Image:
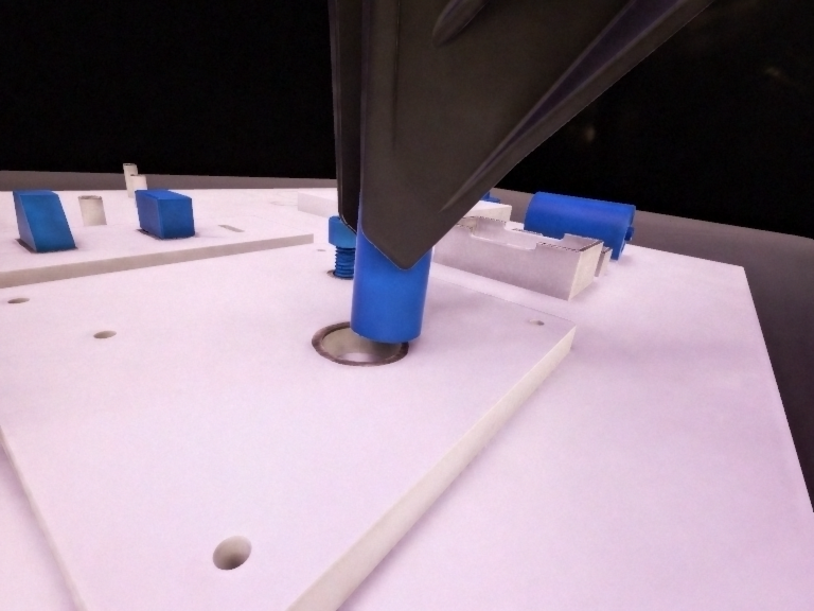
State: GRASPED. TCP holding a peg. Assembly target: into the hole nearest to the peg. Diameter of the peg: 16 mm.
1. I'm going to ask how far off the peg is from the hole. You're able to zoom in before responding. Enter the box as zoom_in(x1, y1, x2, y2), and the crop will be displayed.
zoom_in(310, 220, 510, 420)
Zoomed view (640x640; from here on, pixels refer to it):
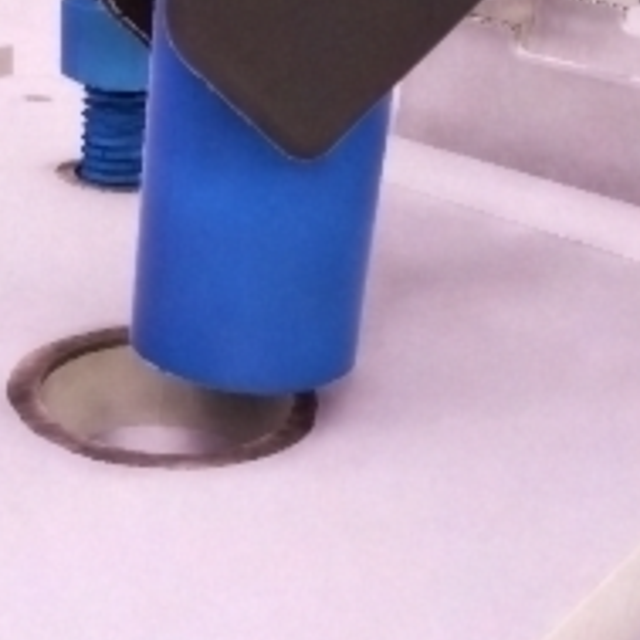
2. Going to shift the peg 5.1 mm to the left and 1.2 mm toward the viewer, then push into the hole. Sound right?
No. Swing the peg's rear end 3 deg toward the viewer, pivoting on its leading end. Then make that move, and guide it straight in.
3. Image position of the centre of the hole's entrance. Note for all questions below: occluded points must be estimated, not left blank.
(167, 389)
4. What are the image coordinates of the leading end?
(243, 350)
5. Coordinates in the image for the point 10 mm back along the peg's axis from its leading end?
(258, 214)
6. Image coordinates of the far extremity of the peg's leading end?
(243, 310)
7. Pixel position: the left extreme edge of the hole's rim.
(38, 381)
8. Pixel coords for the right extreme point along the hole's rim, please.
(293, 398)
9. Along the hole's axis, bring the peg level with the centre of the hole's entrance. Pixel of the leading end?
(240, 386)
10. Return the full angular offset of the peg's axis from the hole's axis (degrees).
4
